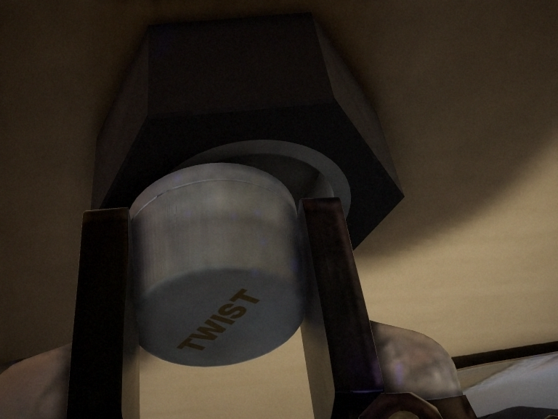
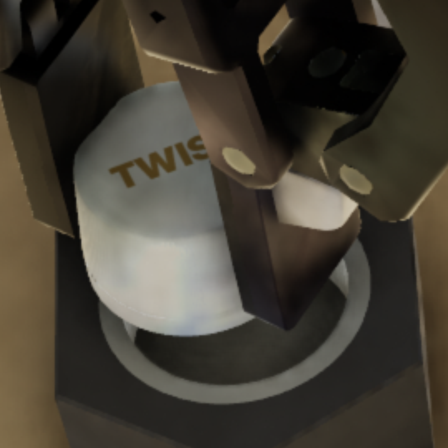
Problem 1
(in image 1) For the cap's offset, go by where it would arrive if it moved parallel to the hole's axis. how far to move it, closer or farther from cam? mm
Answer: farther, 2 mm
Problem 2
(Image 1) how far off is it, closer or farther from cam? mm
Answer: closer, 2 mm
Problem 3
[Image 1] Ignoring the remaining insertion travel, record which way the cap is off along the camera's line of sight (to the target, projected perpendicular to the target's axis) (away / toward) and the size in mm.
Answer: Toward, 2 mm
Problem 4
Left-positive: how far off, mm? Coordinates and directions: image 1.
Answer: 7 mm
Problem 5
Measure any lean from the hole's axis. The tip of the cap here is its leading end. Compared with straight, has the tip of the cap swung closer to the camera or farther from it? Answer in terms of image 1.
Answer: farther
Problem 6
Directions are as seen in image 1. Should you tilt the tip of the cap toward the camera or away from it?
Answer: toward
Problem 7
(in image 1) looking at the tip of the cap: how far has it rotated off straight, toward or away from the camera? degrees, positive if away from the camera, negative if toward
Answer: +2°
